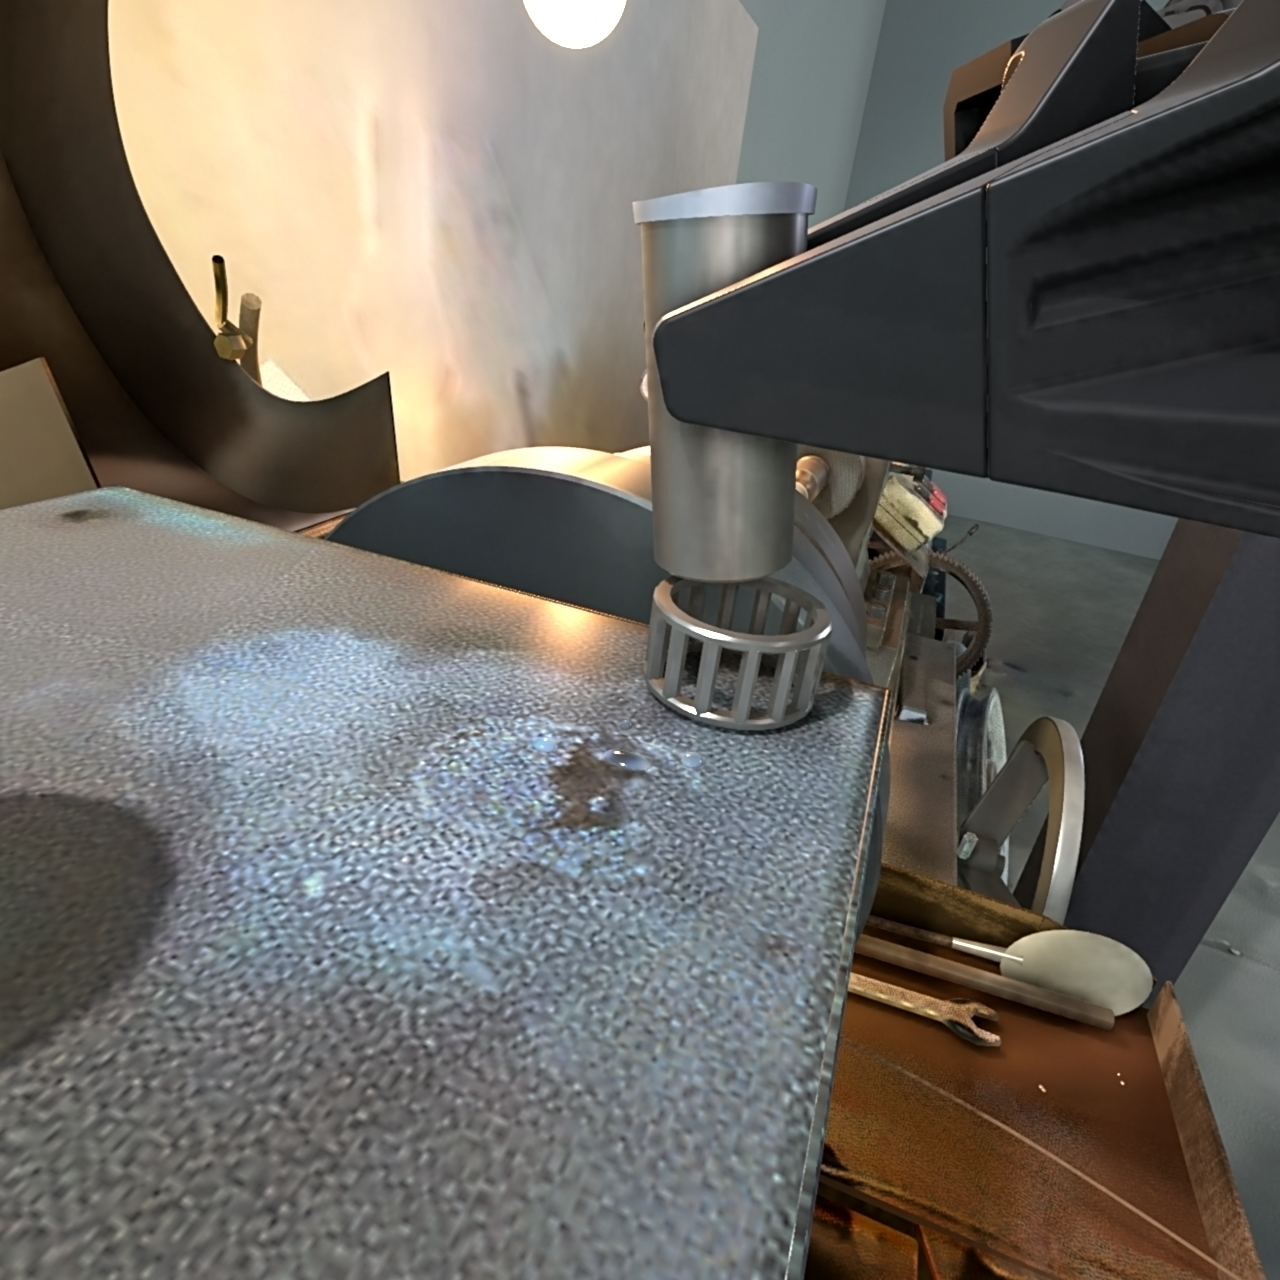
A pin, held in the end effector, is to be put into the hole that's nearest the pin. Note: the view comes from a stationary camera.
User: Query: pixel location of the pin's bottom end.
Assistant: [722, 558]
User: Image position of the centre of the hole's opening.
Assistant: [743, 602]
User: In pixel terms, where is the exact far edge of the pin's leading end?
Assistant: [727, 535]
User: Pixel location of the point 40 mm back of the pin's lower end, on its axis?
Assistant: [723, 247]
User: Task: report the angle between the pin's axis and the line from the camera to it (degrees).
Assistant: 69°
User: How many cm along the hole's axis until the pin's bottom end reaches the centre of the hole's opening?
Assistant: 0.33 cm
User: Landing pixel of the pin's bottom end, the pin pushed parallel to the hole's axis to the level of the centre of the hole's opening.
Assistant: [719, 579]
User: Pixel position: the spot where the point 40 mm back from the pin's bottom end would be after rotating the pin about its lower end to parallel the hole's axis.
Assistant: [776, 249]
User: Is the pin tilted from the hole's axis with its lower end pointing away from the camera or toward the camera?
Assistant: Away
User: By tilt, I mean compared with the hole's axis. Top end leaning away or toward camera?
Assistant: toward
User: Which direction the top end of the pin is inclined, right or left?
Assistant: It is inclined to the left.
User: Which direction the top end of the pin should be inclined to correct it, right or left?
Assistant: It should be inclined to the right.
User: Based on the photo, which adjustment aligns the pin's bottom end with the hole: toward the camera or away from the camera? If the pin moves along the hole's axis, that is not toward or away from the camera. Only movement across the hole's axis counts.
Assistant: Toward
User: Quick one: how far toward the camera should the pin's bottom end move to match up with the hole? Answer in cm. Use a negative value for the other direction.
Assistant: 0.73
